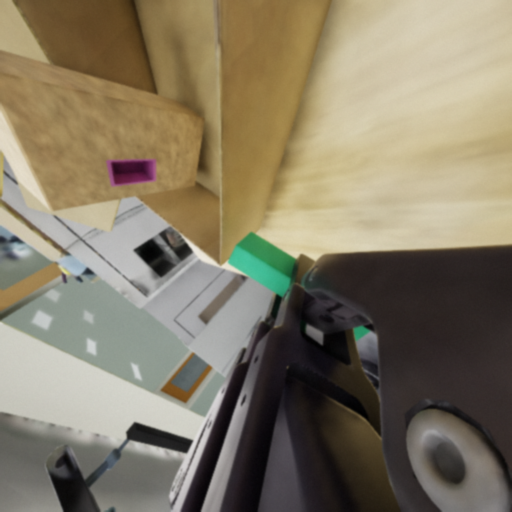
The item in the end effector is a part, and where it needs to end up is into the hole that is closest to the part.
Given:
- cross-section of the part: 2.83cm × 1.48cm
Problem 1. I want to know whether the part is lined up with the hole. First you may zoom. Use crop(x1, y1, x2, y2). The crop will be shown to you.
crop(70, 110, 330, 370)
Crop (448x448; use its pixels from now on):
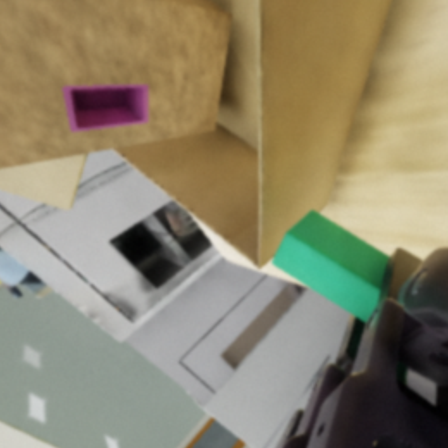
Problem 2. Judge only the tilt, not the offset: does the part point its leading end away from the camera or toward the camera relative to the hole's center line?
toward
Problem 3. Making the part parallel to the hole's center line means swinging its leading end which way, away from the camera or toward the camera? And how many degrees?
7° away
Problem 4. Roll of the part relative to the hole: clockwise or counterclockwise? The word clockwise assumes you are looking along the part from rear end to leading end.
clockwise
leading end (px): (292, 233)
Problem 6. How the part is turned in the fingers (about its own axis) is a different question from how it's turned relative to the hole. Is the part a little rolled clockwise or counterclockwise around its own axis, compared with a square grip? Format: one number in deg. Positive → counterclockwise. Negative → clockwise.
-3
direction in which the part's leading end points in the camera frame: [-0.85, -0.53, 0.03]
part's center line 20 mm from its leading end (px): (337, 261)
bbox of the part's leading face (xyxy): [269, 208, 312, 264]
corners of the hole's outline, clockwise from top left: (70, 89), (143, 87), (144, 120), (77, 128)
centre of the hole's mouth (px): (111, 107)
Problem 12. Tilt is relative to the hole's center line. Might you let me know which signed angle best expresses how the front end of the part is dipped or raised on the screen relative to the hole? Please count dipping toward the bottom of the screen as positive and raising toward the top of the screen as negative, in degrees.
+6°
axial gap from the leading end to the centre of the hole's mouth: 99 mm
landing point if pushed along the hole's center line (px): (118, 99)
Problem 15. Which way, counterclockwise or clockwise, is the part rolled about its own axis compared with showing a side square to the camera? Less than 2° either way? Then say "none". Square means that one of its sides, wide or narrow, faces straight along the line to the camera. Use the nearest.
counterclockwise
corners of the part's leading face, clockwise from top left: (285, 231), (312, 208), (297, 236), (269, 264)
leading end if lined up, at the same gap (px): (285, 242)
